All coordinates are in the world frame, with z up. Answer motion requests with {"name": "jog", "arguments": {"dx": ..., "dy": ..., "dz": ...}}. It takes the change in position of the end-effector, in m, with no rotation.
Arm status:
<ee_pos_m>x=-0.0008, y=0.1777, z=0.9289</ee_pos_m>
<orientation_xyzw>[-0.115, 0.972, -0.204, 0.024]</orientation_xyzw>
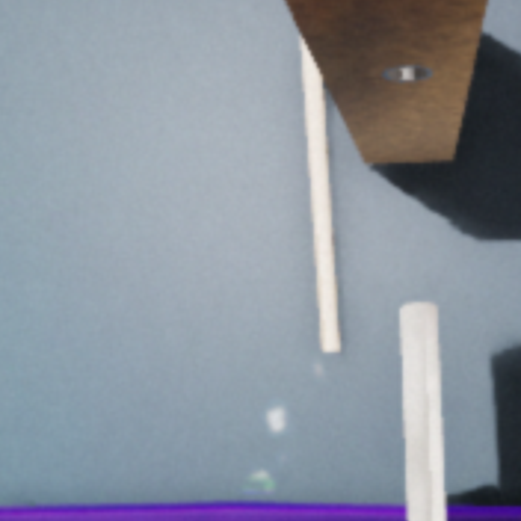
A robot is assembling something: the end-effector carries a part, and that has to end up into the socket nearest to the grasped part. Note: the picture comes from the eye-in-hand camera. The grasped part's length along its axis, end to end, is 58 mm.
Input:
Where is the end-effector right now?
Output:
x=-0.0008, y=0.1777, z=0.9289
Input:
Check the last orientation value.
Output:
[-0.115, 0.972, -0.204, 0.024]
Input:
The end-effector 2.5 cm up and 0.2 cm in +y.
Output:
{"name": "jog", "arguments": {"dx": 0.0000, "dy": 0.0020, "dz": 0.0250}}
